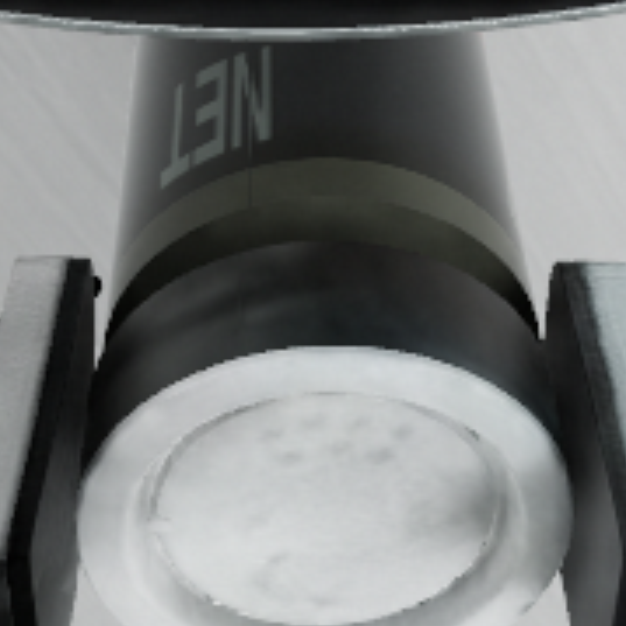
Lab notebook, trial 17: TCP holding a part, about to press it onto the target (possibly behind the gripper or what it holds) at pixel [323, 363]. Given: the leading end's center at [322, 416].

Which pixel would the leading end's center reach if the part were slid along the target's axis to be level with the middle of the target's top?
[320, 342]
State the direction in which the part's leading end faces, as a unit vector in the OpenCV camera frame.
[-0.06, -0.54, 0.84]
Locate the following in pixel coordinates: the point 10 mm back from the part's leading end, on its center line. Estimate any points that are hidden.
[324, 507]
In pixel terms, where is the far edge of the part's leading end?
[326, 569]
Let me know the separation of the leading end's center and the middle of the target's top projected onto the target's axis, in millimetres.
8.9 mm
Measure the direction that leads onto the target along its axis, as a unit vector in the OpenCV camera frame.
[-0.06, -0.55, 0.83]
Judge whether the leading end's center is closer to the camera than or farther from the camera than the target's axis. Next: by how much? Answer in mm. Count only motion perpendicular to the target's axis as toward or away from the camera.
closer, 2.8 mm
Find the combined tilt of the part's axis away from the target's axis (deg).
1°
